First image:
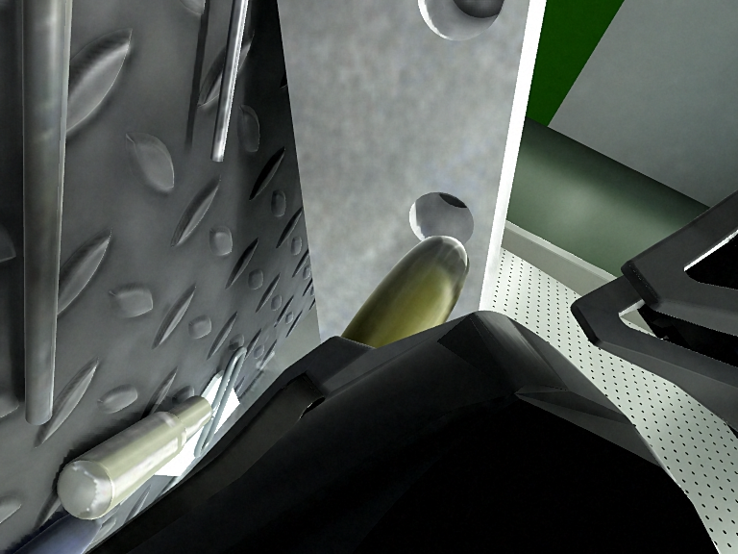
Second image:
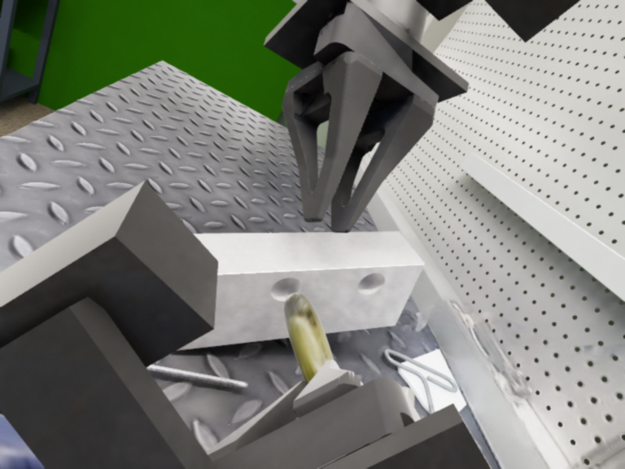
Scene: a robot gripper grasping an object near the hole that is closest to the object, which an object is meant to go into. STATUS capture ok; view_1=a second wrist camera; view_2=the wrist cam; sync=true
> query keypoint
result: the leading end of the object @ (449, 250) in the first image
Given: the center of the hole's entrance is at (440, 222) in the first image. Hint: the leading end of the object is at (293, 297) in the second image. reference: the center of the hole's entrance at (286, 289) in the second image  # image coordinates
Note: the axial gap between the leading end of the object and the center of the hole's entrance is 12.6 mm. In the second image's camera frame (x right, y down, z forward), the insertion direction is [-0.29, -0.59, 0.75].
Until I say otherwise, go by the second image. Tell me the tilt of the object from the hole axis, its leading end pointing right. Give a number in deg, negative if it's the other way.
-0.4

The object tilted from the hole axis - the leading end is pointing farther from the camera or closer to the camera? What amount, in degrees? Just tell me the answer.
Closer, 9.1°

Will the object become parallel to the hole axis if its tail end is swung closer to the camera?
Yes

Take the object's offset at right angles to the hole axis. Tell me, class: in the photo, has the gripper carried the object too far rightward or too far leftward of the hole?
It has carried it too far rightward.

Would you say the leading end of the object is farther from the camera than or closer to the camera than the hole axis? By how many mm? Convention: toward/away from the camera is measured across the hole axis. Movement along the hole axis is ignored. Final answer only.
Closer, 5.2 mm
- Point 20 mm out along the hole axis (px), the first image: (420, 260)
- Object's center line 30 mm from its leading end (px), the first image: (398, 323)
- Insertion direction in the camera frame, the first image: [0.38, -0.59, 0.71]
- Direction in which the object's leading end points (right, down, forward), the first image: [0.50, -0.60, 0.62]
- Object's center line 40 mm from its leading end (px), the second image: (316, 361)
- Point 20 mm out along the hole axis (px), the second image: (294, 314)
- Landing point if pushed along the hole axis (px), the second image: (288, 282)
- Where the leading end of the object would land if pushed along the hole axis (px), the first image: (460, 227)
